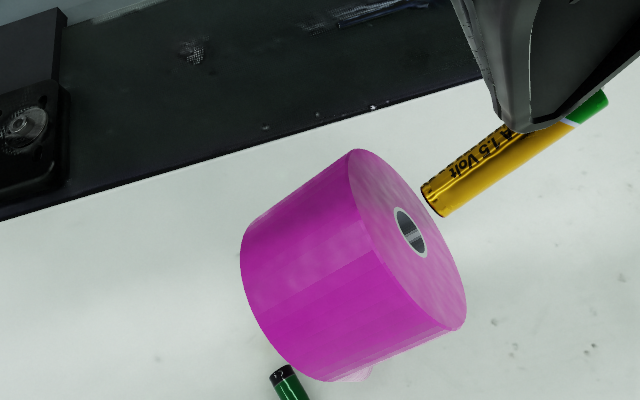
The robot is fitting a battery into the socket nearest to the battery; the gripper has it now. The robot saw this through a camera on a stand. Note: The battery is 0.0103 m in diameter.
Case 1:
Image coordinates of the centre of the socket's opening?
(410, 231)

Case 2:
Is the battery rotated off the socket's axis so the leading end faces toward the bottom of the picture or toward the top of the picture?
down

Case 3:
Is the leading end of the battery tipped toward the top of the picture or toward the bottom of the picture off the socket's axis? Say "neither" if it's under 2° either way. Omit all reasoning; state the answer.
down

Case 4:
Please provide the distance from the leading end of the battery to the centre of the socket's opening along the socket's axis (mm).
8.2

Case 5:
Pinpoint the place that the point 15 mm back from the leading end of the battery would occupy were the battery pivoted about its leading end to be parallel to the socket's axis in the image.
(485, 170)

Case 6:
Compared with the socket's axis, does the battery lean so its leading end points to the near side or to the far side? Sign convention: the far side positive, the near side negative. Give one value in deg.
0

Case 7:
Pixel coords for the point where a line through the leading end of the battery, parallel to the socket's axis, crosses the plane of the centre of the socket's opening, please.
(405, 218)

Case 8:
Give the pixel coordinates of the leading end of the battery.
(432, 202)

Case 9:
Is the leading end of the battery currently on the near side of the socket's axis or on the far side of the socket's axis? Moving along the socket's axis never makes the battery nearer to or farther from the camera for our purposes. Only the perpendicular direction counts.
far side

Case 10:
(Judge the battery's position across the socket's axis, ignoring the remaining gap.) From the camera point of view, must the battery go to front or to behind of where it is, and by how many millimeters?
To front, 2.0 mm

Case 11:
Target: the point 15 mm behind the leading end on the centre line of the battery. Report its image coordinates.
(482, 166)

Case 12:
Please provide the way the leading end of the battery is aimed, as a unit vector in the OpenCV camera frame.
[-0.70, 0.58, 0.42]

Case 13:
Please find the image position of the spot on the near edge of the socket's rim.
(404, 235)
